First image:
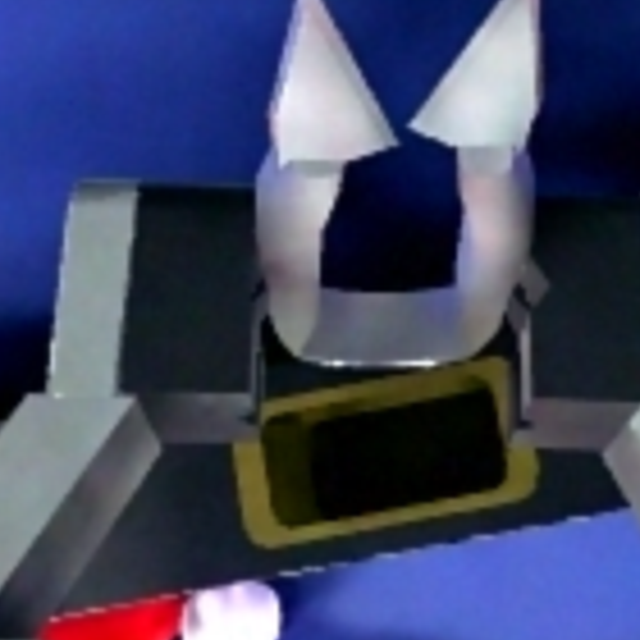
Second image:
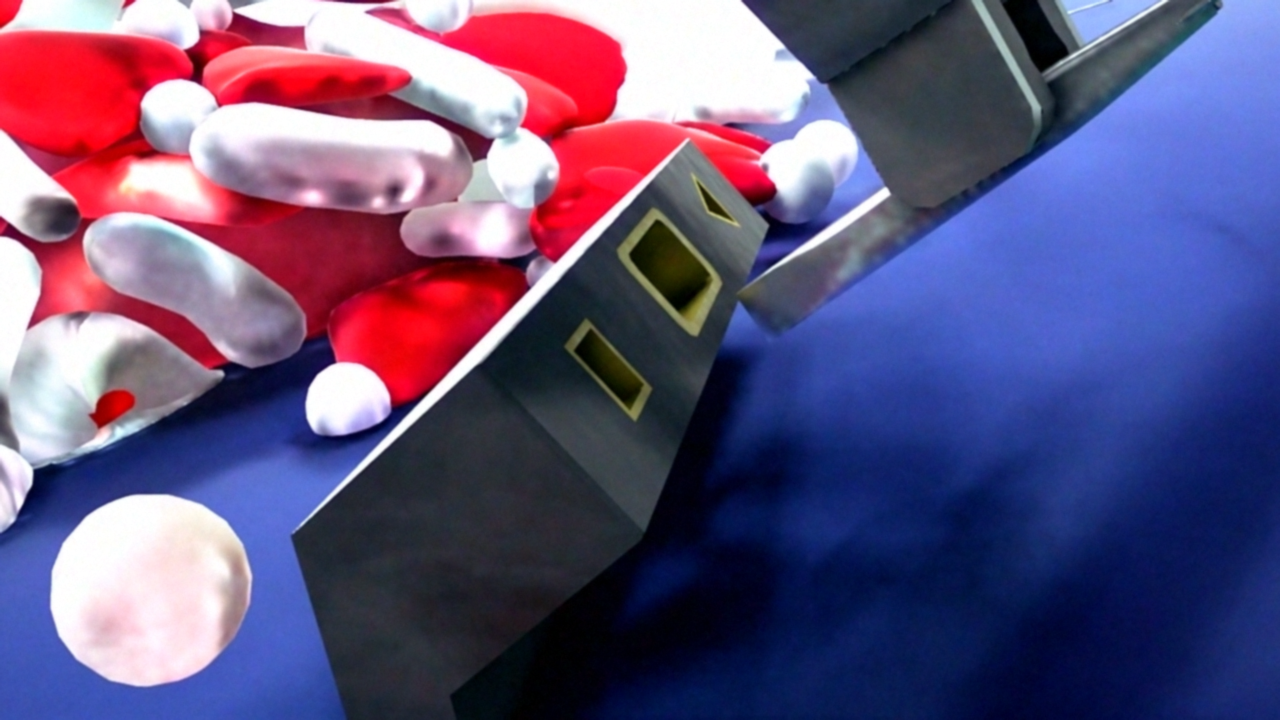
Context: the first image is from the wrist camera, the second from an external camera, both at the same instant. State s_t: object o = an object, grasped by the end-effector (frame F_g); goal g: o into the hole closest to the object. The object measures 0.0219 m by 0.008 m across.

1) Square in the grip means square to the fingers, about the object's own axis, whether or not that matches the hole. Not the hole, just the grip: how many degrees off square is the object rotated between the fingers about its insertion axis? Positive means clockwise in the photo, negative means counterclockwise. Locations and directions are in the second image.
-2°
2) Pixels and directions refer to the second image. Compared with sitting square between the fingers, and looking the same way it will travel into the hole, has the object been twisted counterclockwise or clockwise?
counterclockwise
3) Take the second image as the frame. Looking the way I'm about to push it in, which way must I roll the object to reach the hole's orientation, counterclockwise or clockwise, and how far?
Counterclockwise, 9°.
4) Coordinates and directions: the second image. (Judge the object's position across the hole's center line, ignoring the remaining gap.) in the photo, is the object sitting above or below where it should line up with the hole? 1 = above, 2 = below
2
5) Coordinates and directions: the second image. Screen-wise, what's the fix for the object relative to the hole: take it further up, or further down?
Take it further up on the screen.
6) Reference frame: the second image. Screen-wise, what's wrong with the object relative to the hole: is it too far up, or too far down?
It's too far down on the screen.
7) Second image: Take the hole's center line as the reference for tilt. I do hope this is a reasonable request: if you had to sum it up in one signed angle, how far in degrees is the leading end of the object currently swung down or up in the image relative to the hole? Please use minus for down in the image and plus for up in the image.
+4°
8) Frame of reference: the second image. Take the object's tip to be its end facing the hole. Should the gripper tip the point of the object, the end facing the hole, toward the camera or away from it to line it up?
Toward the camera
